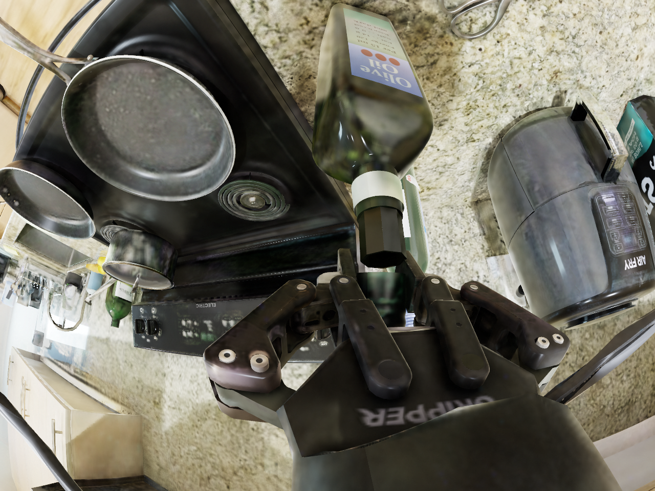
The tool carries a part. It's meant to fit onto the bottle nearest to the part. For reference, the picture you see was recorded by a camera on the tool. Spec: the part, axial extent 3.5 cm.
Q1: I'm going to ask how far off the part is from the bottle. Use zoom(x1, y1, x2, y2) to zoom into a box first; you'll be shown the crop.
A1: zoom(330, 210, 430, 310)
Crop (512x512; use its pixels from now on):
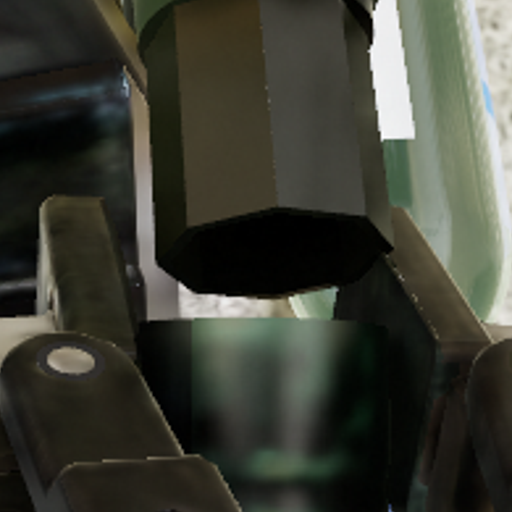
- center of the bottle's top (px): (274, 257)
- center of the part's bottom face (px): (246, 331)
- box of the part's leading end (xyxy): [102, 316, 388, 344]
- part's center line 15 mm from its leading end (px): (245, 472)
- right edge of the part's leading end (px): (389, 330)
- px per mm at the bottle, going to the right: 9.4
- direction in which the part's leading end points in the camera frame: [0.03, -0.98, 0.20]
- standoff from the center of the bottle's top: 6.8 mm
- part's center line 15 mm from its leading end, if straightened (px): (253, 467)
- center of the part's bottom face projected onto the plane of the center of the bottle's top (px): (242, 272)

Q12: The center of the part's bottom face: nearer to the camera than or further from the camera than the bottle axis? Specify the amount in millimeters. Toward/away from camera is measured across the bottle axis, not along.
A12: further, 3.7 mm

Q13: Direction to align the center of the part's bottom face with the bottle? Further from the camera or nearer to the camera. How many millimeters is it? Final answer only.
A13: nearer, 3.7 mm

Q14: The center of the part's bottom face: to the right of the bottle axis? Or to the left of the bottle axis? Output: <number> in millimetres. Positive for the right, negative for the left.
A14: -3.6

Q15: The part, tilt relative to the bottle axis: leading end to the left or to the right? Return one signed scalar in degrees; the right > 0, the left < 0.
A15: 4

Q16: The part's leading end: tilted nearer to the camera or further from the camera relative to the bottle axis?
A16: nearer

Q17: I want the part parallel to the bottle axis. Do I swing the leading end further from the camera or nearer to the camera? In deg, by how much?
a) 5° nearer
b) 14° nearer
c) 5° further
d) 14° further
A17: d
